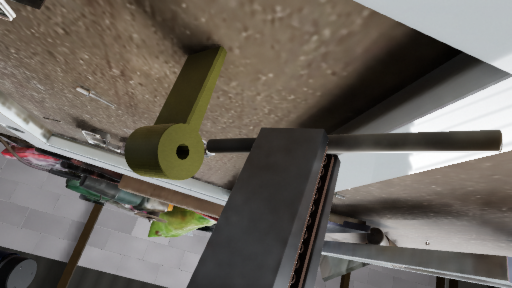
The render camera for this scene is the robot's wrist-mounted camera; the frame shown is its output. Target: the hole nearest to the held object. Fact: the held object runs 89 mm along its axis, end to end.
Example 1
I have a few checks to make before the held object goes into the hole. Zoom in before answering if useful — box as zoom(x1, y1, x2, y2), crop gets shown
zoom(130, 50, 280, 200)
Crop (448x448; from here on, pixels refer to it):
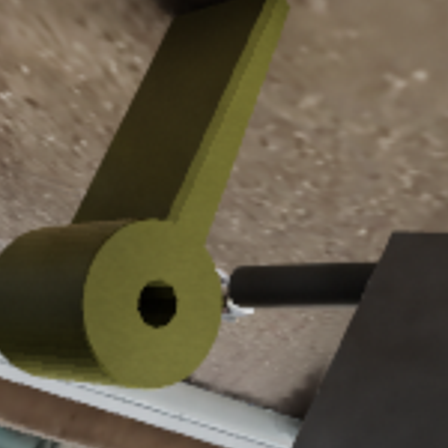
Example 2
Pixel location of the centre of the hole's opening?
x=157, y=303
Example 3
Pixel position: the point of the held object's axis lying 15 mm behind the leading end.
x=334, y=285
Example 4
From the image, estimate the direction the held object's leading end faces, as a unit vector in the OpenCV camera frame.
[-0.85, 0.02, 0.52]
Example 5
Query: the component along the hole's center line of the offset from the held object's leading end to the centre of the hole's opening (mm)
21.0 mm
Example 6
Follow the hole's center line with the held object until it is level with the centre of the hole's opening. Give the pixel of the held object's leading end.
x=143, y=287
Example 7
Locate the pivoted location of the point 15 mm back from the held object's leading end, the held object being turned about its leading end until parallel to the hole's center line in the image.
x=324, y=286
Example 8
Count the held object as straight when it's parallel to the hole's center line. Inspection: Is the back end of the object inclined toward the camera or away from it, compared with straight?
The back end is inclined 7.9° away from the camera.
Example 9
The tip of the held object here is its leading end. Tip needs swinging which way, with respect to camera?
Away from the camera.
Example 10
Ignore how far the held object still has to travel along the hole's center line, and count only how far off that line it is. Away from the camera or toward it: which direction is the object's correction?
Away from the camera.
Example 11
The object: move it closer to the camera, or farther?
Farther
